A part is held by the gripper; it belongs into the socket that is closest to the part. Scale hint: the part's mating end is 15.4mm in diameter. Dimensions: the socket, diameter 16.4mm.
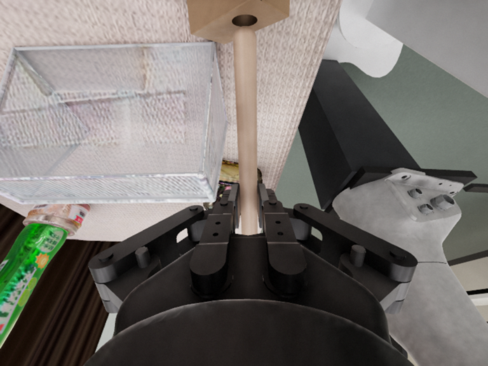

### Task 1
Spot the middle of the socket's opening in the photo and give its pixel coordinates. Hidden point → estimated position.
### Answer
(244, 21)
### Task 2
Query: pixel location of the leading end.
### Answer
(244, 28)
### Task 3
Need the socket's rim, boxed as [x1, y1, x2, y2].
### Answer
[231, 14, 257, 26]
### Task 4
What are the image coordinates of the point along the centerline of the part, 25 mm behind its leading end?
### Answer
(245, 73)
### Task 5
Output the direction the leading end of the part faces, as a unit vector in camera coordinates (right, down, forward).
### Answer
[-0.03, -0.94, -0.33]
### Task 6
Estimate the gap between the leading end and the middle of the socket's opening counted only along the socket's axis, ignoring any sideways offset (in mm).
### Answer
4.8
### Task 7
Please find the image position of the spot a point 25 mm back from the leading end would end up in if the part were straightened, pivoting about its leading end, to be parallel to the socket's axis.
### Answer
(245, 73)
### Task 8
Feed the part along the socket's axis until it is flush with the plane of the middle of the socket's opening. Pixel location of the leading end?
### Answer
(244, 19)
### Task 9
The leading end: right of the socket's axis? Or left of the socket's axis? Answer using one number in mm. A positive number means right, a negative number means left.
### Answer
-0.3
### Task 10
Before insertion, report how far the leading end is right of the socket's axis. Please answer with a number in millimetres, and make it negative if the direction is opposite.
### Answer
-0.3
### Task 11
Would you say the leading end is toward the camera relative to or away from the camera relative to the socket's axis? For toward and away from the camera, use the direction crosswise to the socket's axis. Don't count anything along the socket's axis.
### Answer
Toward
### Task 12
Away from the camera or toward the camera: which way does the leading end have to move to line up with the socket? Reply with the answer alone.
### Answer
Away
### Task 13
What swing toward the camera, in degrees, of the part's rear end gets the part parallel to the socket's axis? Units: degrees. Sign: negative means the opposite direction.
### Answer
-1
